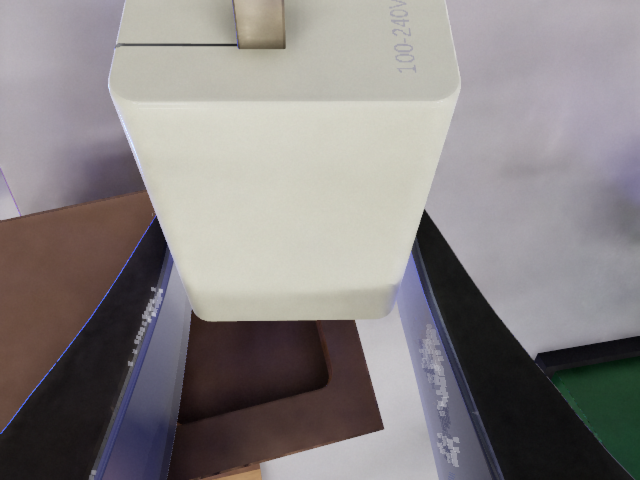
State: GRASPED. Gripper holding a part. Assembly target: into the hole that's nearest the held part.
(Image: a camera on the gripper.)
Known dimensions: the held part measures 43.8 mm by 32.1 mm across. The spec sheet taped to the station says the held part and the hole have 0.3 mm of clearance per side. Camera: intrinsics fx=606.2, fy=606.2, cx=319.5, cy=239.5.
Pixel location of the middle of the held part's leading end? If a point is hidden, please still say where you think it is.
(293, 255)
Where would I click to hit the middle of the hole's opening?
(237, 342)
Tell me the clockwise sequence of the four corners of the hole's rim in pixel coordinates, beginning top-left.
(139, 301), (306, 263), (337, 384), (162, 429)
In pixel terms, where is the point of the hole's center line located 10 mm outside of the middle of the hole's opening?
(233, 337)
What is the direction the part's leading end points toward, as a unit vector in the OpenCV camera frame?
[-0.02, 0.51, 0.86]
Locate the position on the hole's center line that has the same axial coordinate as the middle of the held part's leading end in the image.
(227, 327)
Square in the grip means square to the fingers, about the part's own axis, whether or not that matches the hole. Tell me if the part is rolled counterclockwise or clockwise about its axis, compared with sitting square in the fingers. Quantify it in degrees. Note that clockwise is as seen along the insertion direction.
0°
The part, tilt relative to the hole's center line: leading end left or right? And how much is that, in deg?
1° right
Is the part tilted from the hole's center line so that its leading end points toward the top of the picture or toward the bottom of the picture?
down
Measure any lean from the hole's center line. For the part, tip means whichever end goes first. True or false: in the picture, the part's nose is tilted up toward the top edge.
False
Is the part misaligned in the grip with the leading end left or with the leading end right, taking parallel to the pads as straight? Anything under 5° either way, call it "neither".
neither
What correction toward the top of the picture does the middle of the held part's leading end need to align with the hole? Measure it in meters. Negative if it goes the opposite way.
-0.0165
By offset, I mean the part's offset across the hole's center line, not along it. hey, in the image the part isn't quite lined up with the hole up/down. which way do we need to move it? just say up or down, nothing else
down
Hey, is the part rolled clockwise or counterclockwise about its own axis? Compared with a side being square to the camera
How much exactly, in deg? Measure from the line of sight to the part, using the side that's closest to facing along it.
1° clockwise
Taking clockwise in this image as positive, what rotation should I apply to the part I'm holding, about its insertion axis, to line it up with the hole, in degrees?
-13°
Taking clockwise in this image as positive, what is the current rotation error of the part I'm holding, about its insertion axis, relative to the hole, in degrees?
+13°
